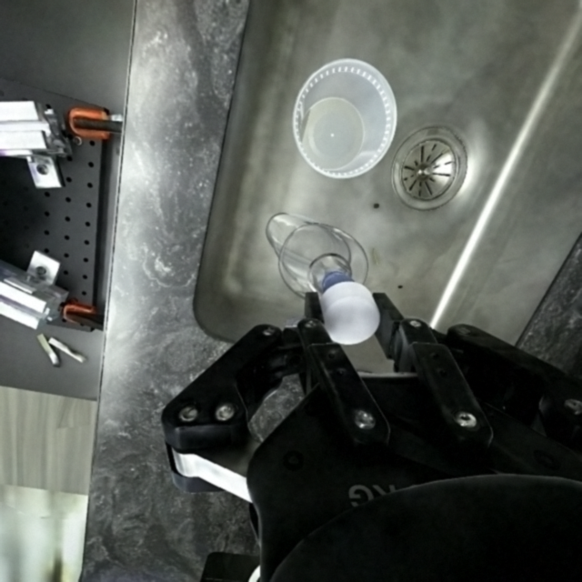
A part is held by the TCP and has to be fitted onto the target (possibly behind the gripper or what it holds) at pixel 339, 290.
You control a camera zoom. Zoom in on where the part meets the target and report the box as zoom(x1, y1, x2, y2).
zoom(310, 250, 420, 360)
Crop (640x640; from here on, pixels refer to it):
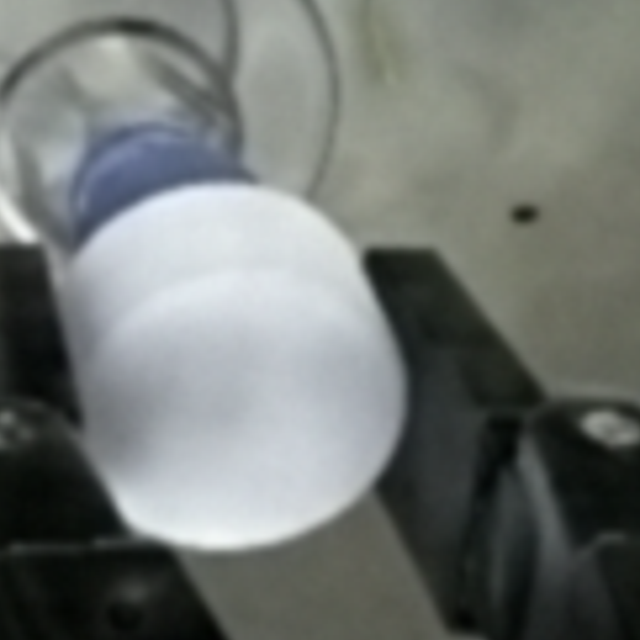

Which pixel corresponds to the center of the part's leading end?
[207, 321]

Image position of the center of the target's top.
[172, 236]

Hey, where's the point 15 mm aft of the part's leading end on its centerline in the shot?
[235, 406]

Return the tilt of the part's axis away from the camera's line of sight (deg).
33.6°

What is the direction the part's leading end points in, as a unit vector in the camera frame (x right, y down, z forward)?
[0.00, -0.49, 0.87]

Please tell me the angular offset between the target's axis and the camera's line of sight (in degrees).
22.7°

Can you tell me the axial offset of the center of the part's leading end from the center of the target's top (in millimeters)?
4.9 mm

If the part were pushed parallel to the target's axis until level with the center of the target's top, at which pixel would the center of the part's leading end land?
[196, 304]

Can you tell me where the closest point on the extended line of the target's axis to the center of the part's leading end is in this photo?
[182, 252]

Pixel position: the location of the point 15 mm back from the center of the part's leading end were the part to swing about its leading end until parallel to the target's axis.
[245, 381]

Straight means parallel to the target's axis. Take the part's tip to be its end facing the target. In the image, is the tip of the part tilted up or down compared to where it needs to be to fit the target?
up

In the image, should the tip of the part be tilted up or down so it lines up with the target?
down

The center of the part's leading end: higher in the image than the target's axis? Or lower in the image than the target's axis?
Lower

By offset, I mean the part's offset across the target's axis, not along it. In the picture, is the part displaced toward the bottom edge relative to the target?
Yes

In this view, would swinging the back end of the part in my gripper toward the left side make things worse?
Yes

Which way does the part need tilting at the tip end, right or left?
Left

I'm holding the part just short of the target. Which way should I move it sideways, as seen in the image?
Left.

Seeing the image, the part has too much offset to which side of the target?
The right

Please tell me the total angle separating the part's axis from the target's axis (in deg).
10.6°
